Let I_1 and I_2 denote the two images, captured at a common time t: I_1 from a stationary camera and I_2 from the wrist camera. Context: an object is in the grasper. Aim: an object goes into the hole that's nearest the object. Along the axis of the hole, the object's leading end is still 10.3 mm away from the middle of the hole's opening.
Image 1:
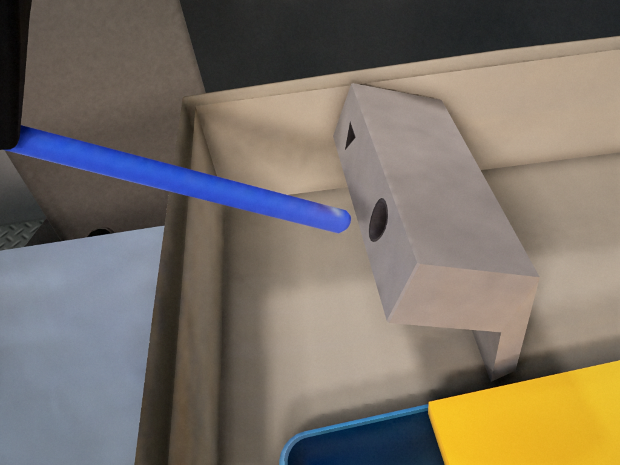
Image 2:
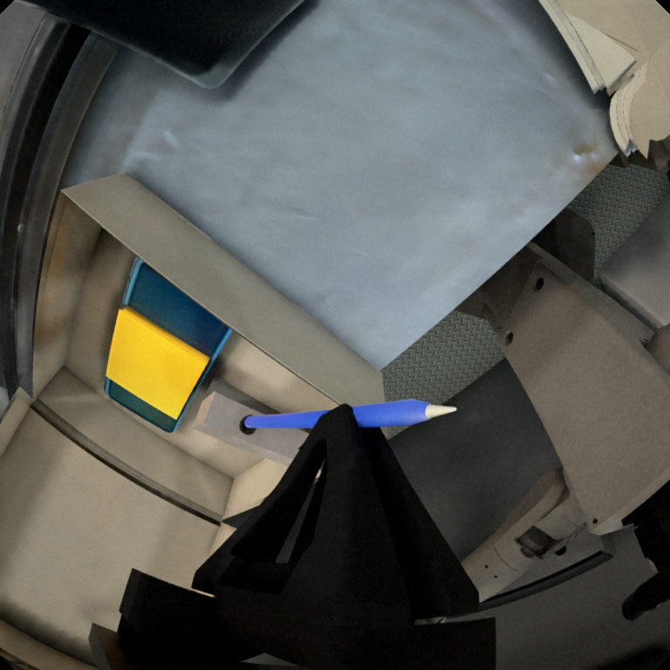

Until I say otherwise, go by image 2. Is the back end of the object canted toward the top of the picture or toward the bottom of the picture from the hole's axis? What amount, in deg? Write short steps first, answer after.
Leading end at (248, 421)
50 mm back along its center line: (286, 420)
If it were straight, that would be at (284, 409)
The difference has a component of 11.8 px toward the bottom of the picture
At about 2.03 px/mm, that's 11.8 / 2.03 = 5.8 mm
Its back end leans asin(5.8 / 50) = 7° that way, so its leading end points toward the top of the picture
Answer: Down, 7°
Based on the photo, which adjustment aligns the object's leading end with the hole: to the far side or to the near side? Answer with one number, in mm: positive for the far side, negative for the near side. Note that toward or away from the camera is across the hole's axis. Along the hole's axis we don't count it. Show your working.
Image 2: leading end at (248, 421), hole at (248, 424)
Image 1: leading end at (348, 223), hole at (377, 221)
Let g be the gap along the axis, d the offset away from image 2's camera, and s the offset downward in image 2
s ≈ -1.7 mm
In image 2 it looks 0.3 mm out along the axis: 0.38 g + 0.93 d + 0.01 s = 0.3
In image 1 it looks 8.1 mm out along the axis: 0.93 g + 0.38 d + 0.01 s = 8.1
Solving: g = 10.3 mm, d = -3.9 mm
Answer: 3.9
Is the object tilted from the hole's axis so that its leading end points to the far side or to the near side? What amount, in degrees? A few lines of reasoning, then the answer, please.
Leading end at (248, 421)
50 mm back along its center line: (286, 420)
If it were straight, that would be at (284, 409)
The difference has a component of 1.8 px to the near side
At about 1.77 px/mm, that's 1.8 / 1.77 = 1.0 mm
Its back end leans asin(1.0 / 50) = 1° that way, so its leading end points to the far side
Answer: Far side, 1°
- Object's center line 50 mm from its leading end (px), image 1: (172, 178)
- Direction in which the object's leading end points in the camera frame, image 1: [0.93, 0.23, 0.30]
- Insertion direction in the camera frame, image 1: [0.95, 0.11, 0.28]
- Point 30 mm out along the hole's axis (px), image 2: (266, 418)
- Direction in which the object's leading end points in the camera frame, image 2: [-0.61, 0.24, 0.76]
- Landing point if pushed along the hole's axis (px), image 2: (242, 423)
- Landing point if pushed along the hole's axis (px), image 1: (382, 228)
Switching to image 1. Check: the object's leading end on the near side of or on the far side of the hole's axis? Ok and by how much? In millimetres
Near side, 3.8 mm
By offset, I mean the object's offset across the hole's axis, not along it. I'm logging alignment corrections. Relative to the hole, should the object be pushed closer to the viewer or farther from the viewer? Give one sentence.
It should be pushed farther from the viewer.
